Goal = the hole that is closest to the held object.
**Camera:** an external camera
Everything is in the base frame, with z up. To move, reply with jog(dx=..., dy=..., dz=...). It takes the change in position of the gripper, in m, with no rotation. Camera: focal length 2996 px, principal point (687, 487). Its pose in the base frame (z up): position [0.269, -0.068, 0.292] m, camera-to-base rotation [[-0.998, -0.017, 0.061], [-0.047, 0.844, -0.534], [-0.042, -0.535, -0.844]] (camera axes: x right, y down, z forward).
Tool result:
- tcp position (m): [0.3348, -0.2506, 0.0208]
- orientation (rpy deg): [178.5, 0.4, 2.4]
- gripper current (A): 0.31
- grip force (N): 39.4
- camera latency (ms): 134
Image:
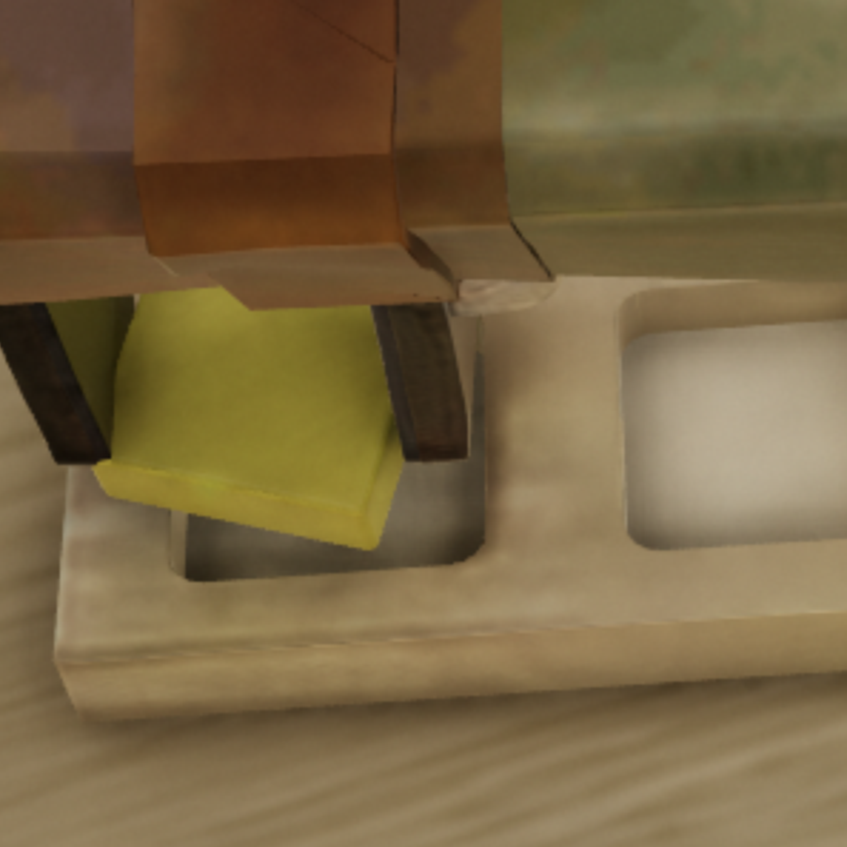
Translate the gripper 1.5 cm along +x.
jog(dx=0.0150, dy=0.0000, dz=0.0000)
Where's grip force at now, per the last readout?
39.4 N
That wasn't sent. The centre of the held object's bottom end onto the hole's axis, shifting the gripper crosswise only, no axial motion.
jog(dx=-0.0049, dy=0.0001, dz=0.0000)
